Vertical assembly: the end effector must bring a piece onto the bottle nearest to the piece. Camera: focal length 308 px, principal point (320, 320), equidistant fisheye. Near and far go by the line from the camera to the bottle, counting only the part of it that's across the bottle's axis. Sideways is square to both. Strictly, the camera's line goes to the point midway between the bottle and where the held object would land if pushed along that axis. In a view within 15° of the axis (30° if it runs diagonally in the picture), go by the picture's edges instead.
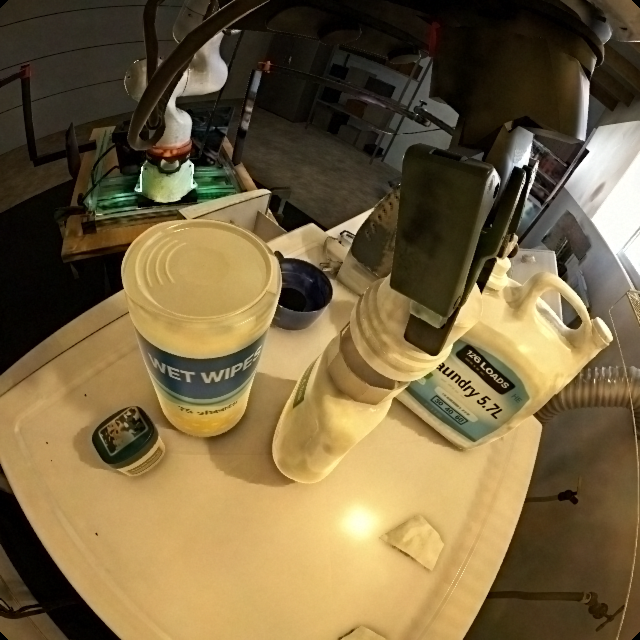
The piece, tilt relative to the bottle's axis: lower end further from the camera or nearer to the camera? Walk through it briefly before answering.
Lower end at (396, 334)
10 mm back along its center line: (403, 327)
If it were straight, that would be at (403, 326)
The difference has a component of 0.7 px nearer to the camera
At about 0.92 px/mm, that's 0.7 / 0.92 = 0.8 mm
Its upper end leans asin(0.8 / 10) = 5° that way, so its lower end points further from the camera
=> further

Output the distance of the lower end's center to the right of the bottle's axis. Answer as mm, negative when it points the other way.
0.7

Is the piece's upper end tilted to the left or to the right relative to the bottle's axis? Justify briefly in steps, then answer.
Lower end at (396, 334)
10 mm back along its center line: (403, 327)
If it were straight, that would be at (403, 326)
The difference has a component of 0.8 px to the right
At about 1.41 px/mm, that's 0.8 / 1.41 = 0.6 mm
Its upper end leans asin(0.6 / 10) = 3° that way, so its lower end points to the left
=> right

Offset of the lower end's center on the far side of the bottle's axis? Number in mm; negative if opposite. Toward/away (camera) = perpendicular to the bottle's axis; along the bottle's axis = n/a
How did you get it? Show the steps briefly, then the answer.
Lower end at (396, 334), bottle at (380, 351)
Gap along the axis ≈ 13.1 mm
Pushed straight on, it lands at (387, 344)
Its miss has a component of 10.4 px further from the camera
Scale that way ≈ 0.96 px/mm
Offset = 10.4 / 0.96 = 10.8 mm
=> 10.8

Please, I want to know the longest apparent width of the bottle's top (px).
87

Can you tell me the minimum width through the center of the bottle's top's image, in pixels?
64

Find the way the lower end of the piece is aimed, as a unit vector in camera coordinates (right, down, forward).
[-0.30, 0.52, 0.80]

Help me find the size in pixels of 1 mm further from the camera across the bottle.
1.0

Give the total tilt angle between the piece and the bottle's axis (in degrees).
5
